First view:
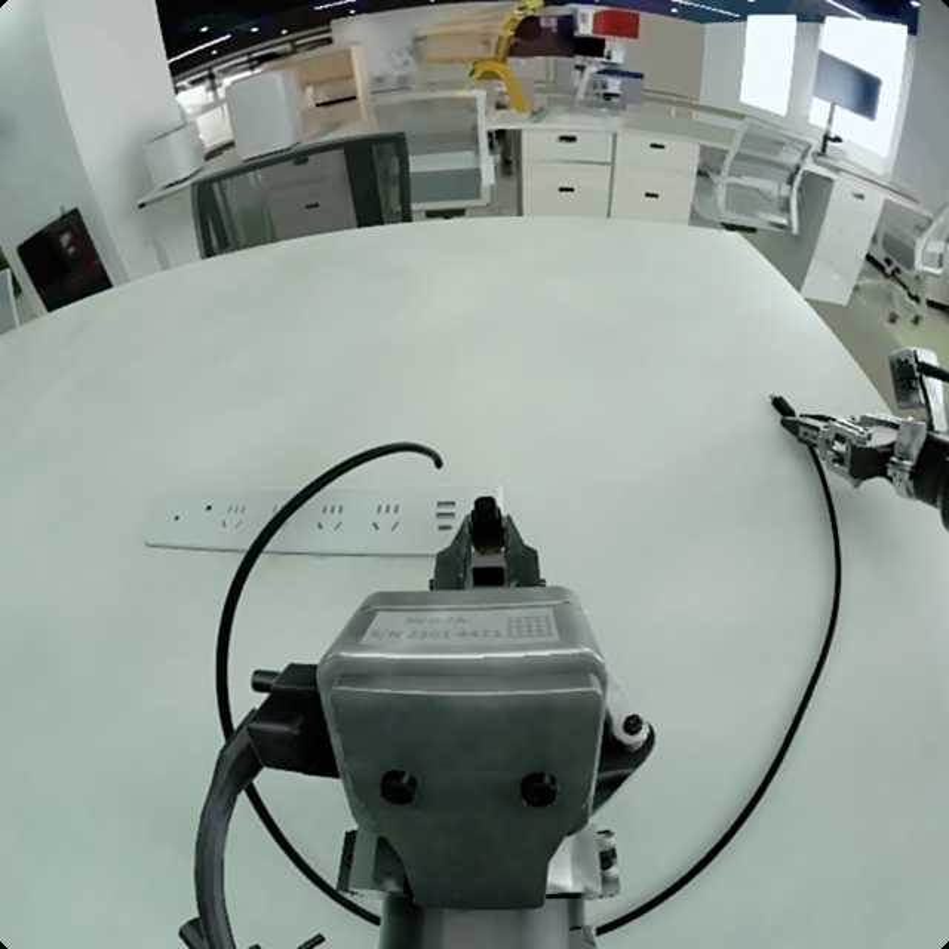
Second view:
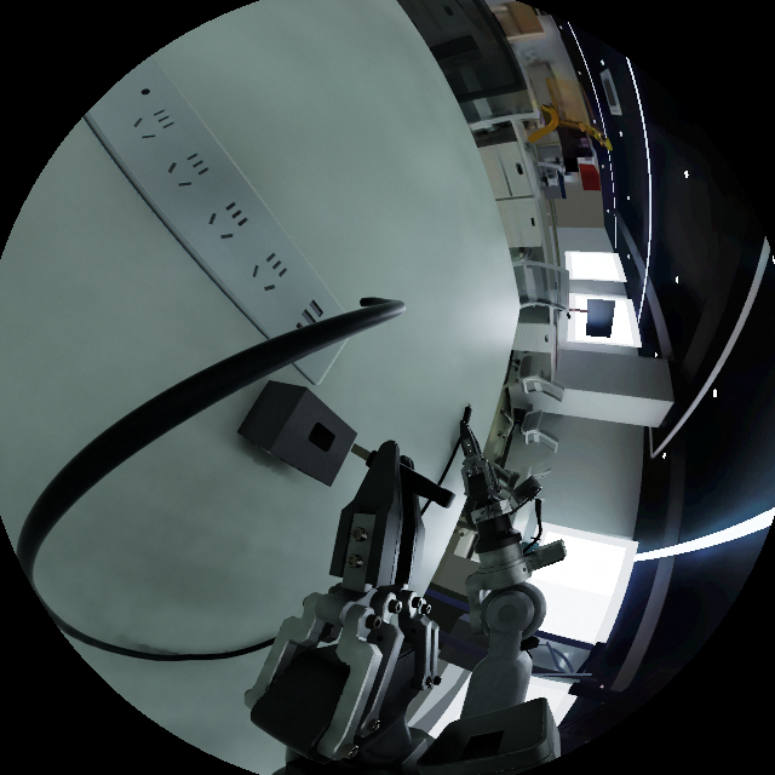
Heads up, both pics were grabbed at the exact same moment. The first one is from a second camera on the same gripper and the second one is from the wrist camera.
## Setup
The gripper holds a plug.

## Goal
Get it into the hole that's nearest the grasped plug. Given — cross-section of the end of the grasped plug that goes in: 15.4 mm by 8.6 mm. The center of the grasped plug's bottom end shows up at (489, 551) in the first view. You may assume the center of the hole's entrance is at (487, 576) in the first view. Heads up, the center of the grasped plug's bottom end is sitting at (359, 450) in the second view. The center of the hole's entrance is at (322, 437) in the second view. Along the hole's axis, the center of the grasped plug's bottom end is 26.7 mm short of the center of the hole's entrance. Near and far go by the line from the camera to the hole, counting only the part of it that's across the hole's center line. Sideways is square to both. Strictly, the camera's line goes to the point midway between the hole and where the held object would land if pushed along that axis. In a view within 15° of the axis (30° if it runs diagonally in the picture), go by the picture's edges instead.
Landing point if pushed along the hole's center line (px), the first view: (490, 575)
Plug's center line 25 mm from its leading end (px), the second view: (396, 471)
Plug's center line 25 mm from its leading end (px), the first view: (487, 532)
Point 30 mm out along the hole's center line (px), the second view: (362, 451)
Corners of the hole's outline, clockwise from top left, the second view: (317, 420), (336, 436), (327, 453), (306, 439)
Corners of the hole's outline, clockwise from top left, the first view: (471, 567), (504, 566), (505, 585), (470, 586)
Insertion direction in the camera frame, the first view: [0.06, 0.63, 0.77]
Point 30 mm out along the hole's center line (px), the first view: (485, 548)

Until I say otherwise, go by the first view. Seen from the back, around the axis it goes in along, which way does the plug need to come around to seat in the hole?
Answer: Clockwise

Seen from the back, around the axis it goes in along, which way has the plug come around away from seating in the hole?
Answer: Counterclockwise

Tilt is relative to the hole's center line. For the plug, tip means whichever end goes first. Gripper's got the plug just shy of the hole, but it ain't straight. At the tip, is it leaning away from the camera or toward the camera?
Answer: Away

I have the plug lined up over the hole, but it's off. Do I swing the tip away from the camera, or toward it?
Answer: Toward the camera.

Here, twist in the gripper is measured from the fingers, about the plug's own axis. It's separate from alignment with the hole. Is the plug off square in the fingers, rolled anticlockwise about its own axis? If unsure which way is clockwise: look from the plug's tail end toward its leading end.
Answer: Yes
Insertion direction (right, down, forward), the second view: [-0.80, -0.11, 0.59]
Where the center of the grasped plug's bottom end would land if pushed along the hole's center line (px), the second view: (324, 438)

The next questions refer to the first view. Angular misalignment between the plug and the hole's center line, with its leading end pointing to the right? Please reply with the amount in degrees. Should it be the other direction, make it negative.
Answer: 1
